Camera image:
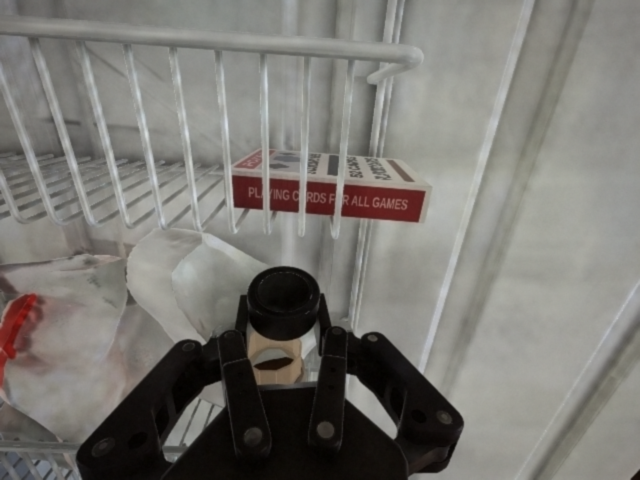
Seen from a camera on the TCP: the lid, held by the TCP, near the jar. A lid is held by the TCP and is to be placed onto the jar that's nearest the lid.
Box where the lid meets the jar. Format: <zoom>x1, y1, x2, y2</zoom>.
<zoom>220, 250, 390, 420</zoom>
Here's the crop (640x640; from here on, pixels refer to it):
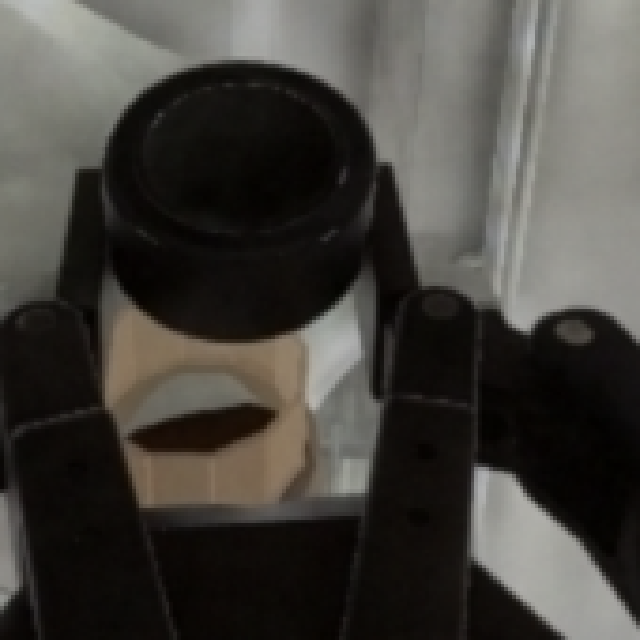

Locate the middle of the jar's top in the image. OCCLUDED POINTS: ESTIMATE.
[195, 366]

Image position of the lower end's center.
[239, 231]

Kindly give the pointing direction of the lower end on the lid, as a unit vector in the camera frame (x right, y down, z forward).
[-0.09, 0.80, 0.59]

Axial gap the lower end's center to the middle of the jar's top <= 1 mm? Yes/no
no

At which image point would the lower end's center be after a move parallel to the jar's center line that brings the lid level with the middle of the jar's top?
[238, 304]

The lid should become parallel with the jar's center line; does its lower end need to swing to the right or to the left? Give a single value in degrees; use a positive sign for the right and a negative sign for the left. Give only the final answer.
0

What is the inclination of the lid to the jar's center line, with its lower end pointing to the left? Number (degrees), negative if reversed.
0

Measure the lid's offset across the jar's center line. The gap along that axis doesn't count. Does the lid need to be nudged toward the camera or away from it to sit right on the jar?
Toward it

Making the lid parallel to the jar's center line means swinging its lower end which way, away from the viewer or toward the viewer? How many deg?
toward, 12°

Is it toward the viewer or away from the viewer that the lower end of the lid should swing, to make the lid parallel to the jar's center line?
toward

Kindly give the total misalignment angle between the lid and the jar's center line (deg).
12°
